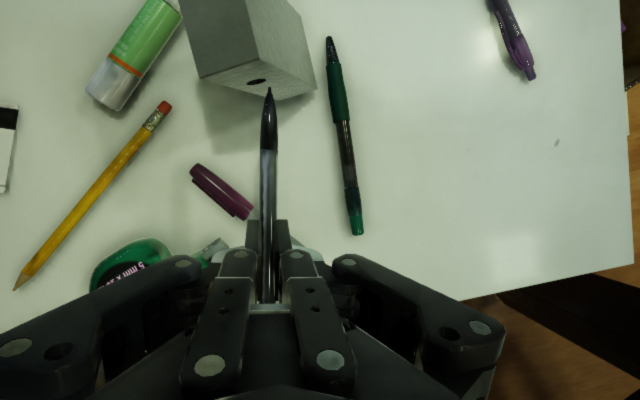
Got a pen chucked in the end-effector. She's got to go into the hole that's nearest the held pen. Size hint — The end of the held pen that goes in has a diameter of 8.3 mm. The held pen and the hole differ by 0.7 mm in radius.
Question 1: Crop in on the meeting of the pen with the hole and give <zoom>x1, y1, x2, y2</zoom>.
<zoom>190, 30, 330, 170</zoom>
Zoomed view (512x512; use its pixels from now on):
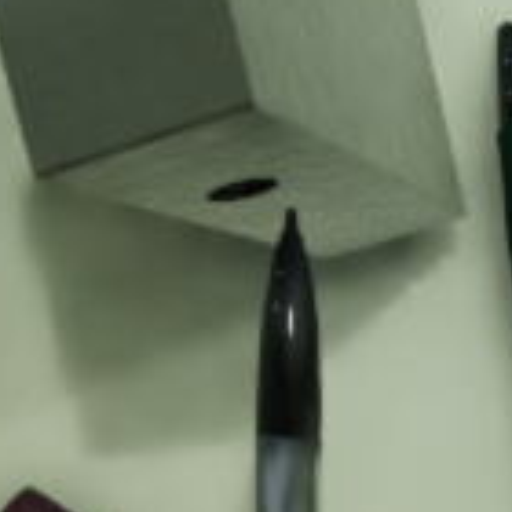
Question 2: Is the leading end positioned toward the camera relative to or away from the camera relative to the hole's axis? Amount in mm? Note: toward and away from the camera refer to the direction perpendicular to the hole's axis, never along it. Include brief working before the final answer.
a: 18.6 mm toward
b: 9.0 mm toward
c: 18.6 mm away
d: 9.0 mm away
Leading end at (291, 209), hole at (242, 190)
Gap along the axis ≈ 5.7 mm
Pushed straight in, it lands at (280, 164)
Its miss has a component of 17.2 px toward the camera
Scale that way ≈ 1.91 px/mm
Offset = 17.2 / 1.91 = 9.0 mm
Final answer: b
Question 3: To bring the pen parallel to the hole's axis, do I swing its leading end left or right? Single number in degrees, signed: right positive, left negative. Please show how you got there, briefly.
Leading end at (291, 209)
30 mm back along its center line: (288, 449)
If it were straight, that would be at (349, 443)
The difference has a component of 61.2 px left
At about 7.82 px/mm, that's 61.2 / 7.82 = 7.8 mm
Its back end leans asin(7.8 / 30) = 15° that way, so its leading end points right
Final answer: -15
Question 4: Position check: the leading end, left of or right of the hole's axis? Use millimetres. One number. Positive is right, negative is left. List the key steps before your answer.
Leading end at (291, 209), hole at (242, 190)
Gap along the axis ≈ 5.7 mm
Pushed straight in, it lands at (280, 164)
Its miss has a component of 42.5 px right
Scale that way ≈ 7.81 px/mm
Offset = 42.5 / 7.81 = 5.4 mm
Final answer: 5.4
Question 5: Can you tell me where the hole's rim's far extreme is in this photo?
(245, 198)
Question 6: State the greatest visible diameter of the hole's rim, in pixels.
74
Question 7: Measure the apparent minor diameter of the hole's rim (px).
18
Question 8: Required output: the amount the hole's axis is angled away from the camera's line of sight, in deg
77
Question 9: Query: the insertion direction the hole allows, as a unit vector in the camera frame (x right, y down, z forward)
[-0.23, -0.97, -0.12]
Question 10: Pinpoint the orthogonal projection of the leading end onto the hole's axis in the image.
(253, 233)
